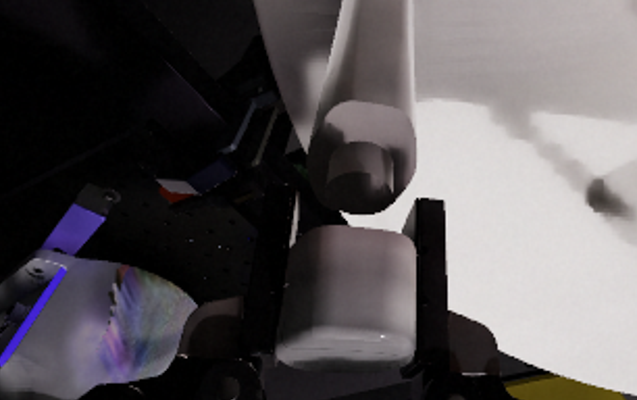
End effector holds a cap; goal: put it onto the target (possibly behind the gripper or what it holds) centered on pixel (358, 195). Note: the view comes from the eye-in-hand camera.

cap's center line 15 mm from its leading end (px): (346, 328)
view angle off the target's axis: 50°
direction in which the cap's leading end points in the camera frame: [0.03, -0.81, 0.58]
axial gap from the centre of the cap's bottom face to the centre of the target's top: 19.0 mm
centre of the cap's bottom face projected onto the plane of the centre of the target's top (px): (356, 199)
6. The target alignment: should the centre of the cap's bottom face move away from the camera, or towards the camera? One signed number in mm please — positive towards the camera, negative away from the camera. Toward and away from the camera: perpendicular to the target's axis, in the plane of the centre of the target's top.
1.8
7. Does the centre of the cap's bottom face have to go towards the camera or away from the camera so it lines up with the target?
towards
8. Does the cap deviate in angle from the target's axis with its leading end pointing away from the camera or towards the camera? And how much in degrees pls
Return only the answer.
15° towards
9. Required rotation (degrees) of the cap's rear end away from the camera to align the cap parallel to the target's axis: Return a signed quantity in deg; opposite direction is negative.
-15
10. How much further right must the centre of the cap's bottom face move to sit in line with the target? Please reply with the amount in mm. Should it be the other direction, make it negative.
0.5
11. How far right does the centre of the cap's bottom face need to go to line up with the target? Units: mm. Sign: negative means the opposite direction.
0.5
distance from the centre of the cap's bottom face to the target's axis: 1.9 mm
